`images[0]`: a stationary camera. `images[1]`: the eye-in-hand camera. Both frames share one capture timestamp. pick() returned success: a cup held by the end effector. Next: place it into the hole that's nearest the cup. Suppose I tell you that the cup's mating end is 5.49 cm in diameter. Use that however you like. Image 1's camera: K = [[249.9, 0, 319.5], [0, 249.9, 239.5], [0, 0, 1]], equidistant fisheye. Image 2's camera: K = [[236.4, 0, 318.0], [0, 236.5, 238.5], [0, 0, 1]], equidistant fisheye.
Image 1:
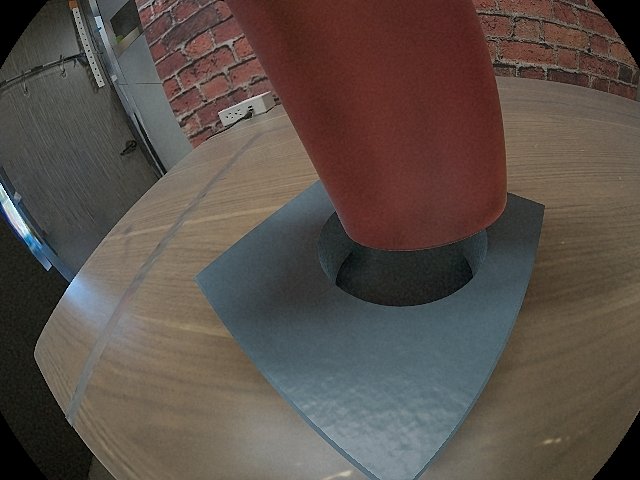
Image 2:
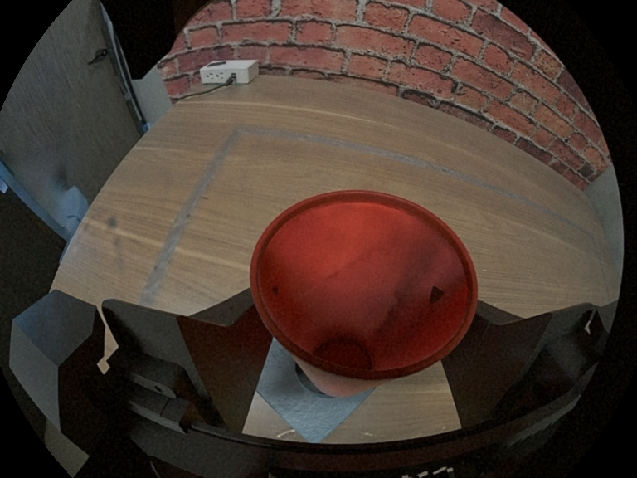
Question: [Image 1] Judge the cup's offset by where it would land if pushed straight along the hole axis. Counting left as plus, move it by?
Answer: 7.5 mm

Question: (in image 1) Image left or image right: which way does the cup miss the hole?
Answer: Image right

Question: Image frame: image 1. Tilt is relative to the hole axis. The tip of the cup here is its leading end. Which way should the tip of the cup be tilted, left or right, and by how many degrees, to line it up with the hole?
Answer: Left, 10 degrees

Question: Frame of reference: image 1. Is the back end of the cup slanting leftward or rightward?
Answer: It slants leftward.

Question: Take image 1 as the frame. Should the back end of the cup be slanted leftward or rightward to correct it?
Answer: It should be slanted rightward.

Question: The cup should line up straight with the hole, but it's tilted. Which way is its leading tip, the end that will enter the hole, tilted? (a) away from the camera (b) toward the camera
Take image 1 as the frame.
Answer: b

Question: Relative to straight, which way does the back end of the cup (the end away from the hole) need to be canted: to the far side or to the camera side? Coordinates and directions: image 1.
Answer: Camera side
